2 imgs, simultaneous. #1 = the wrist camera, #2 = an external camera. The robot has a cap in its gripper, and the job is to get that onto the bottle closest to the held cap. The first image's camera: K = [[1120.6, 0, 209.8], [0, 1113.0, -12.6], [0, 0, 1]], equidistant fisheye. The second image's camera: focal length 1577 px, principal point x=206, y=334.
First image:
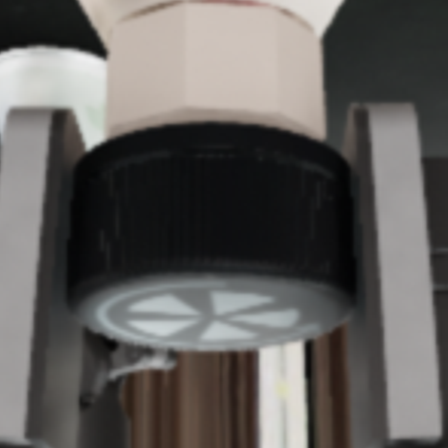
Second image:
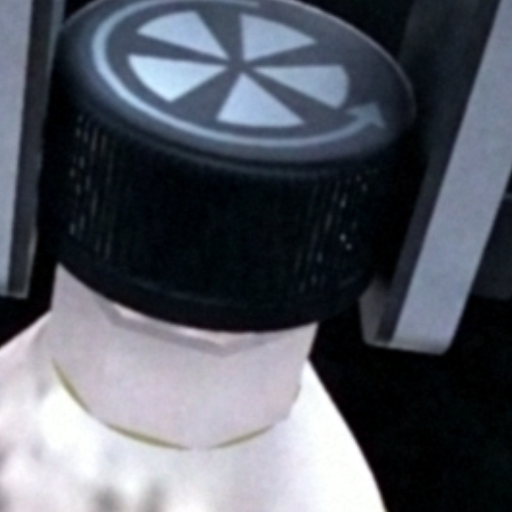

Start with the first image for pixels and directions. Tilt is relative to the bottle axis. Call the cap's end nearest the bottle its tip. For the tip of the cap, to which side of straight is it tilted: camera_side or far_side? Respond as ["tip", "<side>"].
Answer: ["tip", "far_side"]

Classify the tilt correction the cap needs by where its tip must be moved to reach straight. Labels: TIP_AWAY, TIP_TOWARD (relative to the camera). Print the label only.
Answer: TIP_TOWARD
